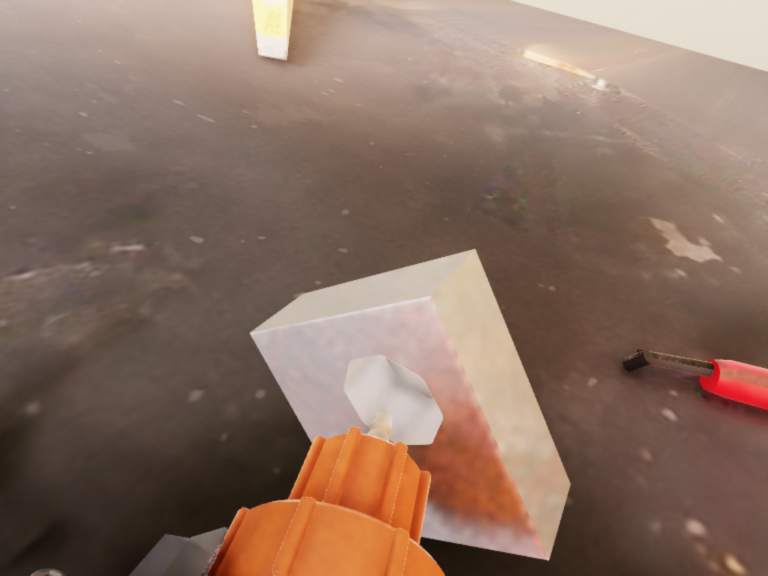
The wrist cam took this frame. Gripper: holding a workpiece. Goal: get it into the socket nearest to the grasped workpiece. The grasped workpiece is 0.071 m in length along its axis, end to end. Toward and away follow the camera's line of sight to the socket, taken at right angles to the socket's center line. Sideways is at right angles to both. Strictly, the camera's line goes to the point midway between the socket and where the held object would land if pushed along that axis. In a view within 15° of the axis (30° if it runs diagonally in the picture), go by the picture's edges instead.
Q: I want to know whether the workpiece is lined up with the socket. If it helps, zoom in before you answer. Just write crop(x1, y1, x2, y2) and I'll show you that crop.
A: crop(170, 220, 490, 540)
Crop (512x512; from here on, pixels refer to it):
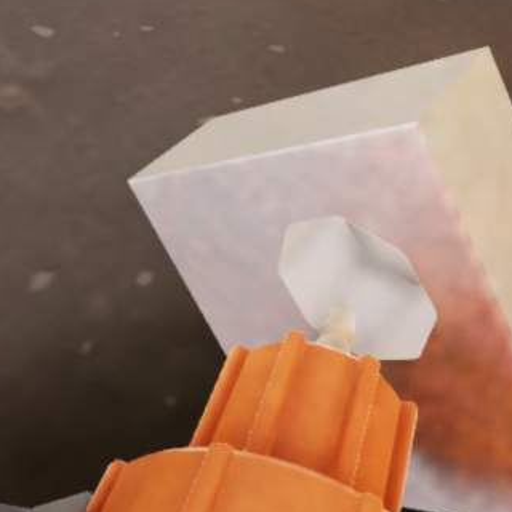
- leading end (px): (343, 314)
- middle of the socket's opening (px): (352, 291)
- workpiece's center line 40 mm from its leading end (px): (292, 482)
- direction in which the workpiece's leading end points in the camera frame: [0.23, -0.56, 0.79]
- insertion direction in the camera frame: [0.50, -0.45, 0.74]
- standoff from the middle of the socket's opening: 0.007 m
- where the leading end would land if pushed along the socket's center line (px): (359, 293)
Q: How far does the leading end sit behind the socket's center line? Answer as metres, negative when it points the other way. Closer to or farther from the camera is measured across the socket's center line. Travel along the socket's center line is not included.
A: -0.001
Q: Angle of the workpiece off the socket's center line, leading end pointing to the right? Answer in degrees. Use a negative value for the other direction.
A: -17
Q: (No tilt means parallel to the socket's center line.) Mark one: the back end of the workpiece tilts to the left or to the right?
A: right
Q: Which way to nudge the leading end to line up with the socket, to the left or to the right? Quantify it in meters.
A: left, 0.002 m
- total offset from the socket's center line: 0.002 m
